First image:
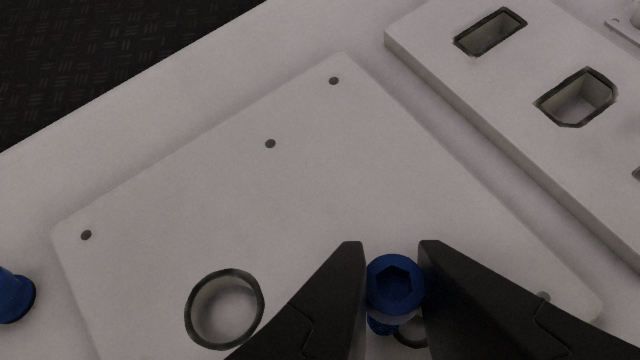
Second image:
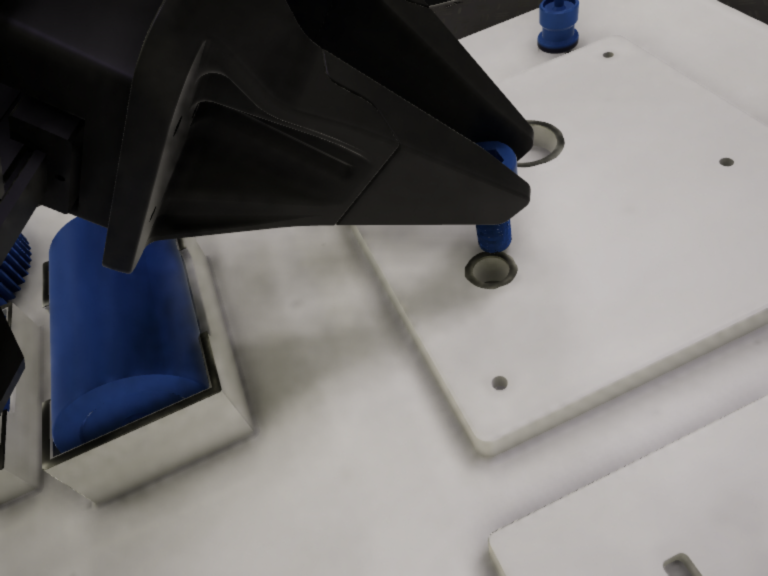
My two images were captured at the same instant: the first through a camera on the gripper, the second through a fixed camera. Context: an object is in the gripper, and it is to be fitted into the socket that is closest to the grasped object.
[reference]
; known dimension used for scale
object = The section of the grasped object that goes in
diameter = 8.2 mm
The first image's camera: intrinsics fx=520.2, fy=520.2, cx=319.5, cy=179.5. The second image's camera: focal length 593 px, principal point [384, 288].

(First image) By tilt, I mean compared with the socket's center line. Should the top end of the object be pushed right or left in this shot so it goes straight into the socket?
Left.
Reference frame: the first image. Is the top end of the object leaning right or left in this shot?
Right.
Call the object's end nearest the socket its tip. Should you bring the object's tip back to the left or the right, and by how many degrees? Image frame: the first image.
The right, 6°
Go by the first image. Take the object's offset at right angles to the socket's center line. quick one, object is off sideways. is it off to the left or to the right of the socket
to the left
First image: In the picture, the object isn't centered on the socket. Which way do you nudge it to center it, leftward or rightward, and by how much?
Rightward, 7.5 mm
